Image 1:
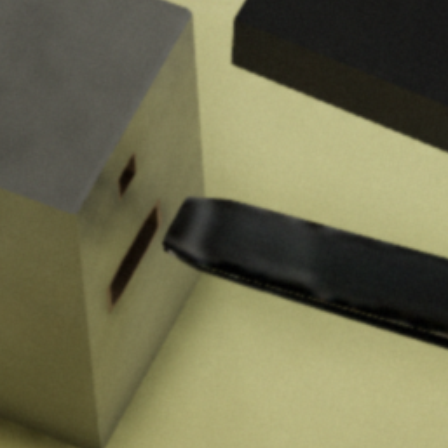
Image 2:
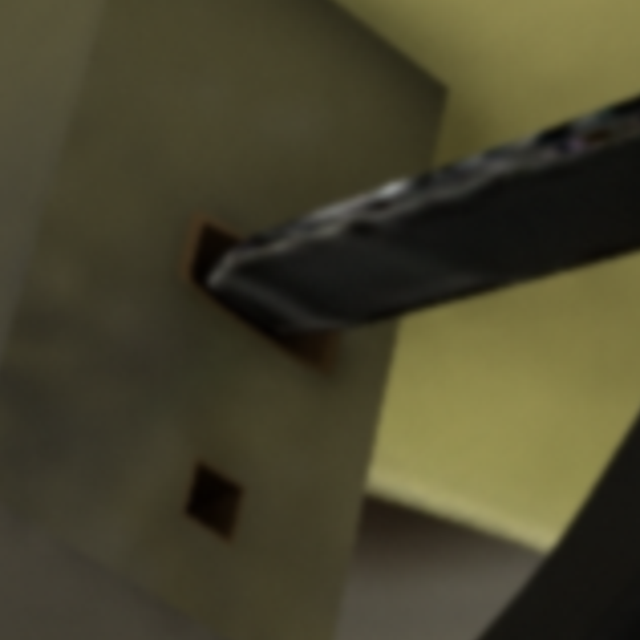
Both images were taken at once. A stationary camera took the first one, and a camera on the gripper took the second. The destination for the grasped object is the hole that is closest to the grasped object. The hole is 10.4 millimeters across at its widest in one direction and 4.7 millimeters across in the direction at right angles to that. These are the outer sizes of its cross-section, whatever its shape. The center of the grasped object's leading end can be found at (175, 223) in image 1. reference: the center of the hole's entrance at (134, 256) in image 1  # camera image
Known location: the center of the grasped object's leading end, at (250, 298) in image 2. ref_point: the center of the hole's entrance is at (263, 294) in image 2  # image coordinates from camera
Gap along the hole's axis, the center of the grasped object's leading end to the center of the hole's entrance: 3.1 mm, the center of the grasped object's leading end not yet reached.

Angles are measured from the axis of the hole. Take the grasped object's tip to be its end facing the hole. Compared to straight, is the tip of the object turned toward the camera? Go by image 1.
No

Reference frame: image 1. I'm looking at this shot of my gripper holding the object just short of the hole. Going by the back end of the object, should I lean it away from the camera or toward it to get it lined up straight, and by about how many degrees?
Away from the camera, 6°

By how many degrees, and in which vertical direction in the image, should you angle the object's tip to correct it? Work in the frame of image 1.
4° up

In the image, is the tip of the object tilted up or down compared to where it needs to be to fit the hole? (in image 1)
down

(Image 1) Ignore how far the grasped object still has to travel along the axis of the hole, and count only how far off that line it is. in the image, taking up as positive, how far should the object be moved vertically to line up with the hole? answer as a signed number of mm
-4 mm

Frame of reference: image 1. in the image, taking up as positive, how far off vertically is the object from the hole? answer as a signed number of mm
+4 mm

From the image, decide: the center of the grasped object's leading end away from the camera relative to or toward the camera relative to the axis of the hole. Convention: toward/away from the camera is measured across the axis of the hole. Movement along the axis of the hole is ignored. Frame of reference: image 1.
Toward

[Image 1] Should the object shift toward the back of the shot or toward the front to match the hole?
Toward the back
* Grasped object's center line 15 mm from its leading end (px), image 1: (315, 264)
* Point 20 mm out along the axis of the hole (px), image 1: (322, 325)
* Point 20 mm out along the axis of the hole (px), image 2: (521, 183)
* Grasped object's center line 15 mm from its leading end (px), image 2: (439, 240)
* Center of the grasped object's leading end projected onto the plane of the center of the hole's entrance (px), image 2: (211, 315)
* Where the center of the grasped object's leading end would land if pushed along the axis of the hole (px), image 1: (146, 213)
